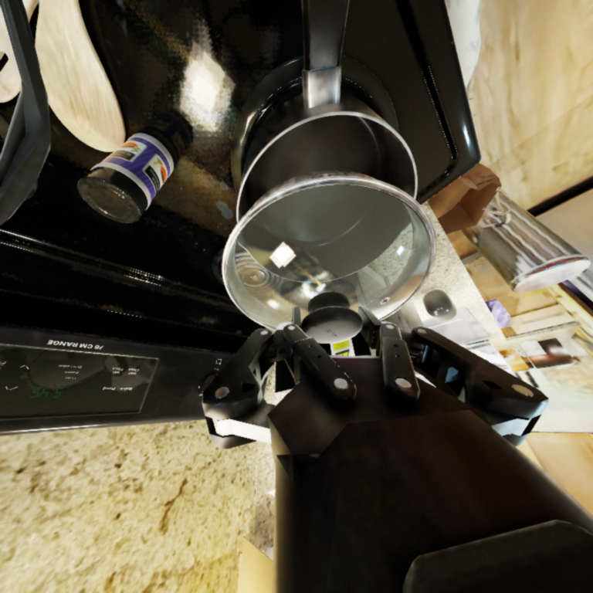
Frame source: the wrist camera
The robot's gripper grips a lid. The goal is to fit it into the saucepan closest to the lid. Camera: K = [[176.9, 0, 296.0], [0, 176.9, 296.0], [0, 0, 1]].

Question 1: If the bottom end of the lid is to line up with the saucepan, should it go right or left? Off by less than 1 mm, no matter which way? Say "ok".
right
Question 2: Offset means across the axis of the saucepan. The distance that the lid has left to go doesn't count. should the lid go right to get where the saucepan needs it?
yes
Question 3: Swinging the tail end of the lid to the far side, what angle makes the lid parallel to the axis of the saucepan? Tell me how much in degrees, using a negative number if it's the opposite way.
8
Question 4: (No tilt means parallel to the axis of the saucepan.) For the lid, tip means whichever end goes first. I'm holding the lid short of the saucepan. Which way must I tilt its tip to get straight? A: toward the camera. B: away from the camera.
A
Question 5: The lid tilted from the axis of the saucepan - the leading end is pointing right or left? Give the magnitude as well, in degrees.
right, 1°
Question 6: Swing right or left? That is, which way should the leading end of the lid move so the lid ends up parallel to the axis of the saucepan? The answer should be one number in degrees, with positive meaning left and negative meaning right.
1
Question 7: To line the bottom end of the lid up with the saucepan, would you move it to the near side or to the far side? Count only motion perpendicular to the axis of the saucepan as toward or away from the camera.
near side
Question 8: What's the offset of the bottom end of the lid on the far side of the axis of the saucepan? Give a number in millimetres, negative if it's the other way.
17
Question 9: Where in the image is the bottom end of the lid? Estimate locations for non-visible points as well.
(320, 269)
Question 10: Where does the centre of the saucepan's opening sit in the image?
(323, 230)
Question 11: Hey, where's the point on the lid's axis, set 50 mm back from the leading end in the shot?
(326, 303)
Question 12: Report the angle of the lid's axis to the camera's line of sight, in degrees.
41°
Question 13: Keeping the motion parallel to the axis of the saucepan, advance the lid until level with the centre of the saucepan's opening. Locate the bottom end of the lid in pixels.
(316, 243)
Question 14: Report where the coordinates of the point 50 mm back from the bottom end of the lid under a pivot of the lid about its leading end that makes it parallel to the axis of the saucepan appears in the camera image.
(327, 306)
